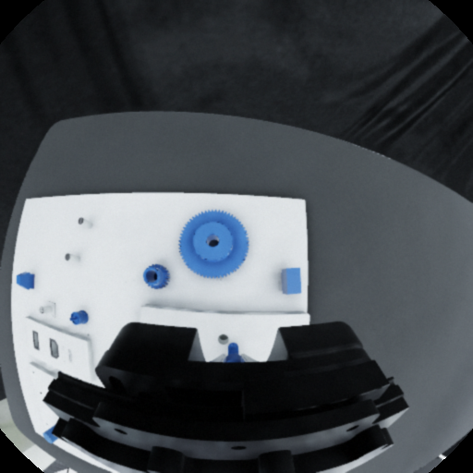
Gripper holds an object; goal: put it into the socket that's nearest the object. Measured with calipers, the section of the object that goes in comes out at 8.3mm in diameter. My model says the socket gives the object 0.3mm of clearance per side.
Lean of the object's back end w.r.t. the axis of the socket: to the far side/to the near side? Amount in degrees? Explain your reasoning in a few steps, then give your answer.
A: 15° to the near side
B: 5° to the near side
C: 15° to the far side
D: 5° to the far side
If it were straight, the object would be seen about 17° from end-on
It's seen about 32° from end-on
Its back end leans 32 - 17 = 15° to the far side, so its leading end points to the near side
So: C

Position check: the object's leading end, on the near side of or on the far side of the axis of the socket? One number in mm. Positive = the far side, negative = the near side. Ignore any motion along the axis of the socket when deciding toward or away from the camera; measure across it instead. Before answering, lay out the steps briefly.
Leading end at (233,346), socket at (223,339)
Gap along the axis ≈ 2.0 mm
Pushed straight in, it lands at (233,345)
Its miss has a component of 6.0 px to the far side
Scale that way ≈ 1.1 px/mm
Offset = 6.0 / 1.1 = 5.5 mm
So: 5.5

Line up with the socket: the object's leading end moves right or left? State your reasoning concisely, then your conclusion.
Leading end at (233,346), socket at (223,339)
Gap along the axis ≈ 2.0 mm
Pushed straight in, it lands at (233,345)
Its miss has a component of 9.8 px right
Scale that way ≈ 1.19 px/mm
Offset = 9.8 / 1.19 = 8.2 mm
So: left
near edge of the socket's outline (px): (223,334)
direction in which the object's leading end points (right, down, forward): [-0.03, -0.04, 1.00]
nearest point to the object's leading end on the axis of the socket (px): (223,340)
